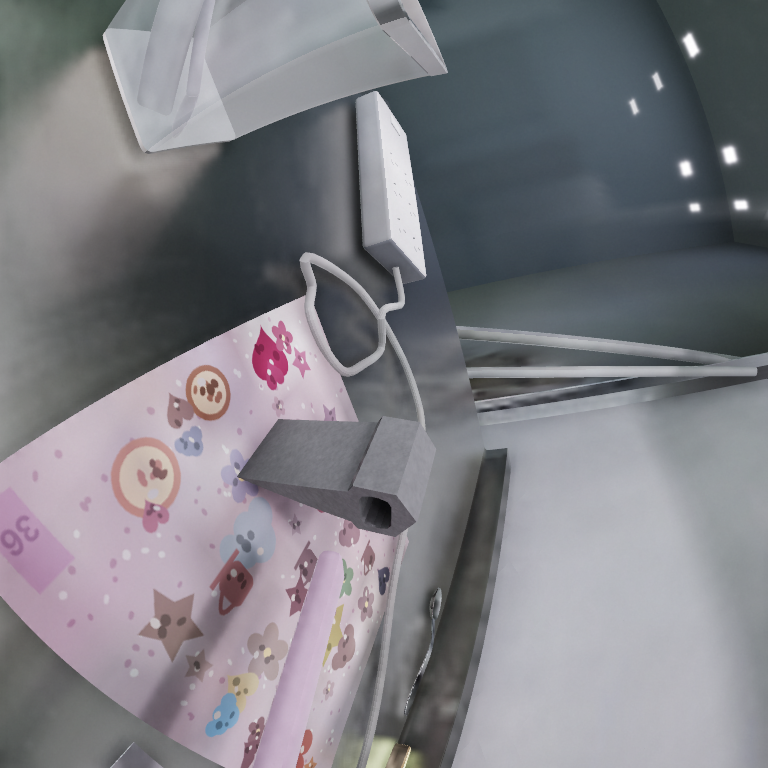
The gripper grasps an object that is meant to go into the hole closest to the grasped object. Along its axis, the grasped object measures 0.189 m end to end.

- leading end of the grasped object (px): (333, 560)
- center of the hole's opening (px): (375, 513)
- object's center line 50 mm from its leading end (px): (291, 702)
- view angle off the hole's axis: 56.2 degrees

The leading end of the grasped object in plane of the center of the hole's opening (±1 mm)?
no
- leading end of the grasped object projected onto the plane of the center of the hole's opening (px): (355, 506)
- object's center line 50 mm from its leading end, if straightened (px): (273, 699)

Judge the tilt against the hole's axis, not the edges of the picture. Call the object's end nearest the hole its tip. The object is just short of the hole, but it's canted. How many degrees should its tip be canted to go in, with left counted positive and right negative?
-5.2°

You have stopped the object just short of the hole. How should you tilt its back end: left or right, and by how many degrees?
Left, 5.2°

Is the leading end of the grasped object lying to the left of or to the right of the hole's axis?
left

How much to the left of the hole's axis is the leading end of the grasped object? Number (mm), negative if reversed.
7.4

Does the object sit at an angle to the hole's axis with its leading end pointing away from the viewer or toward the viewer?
away
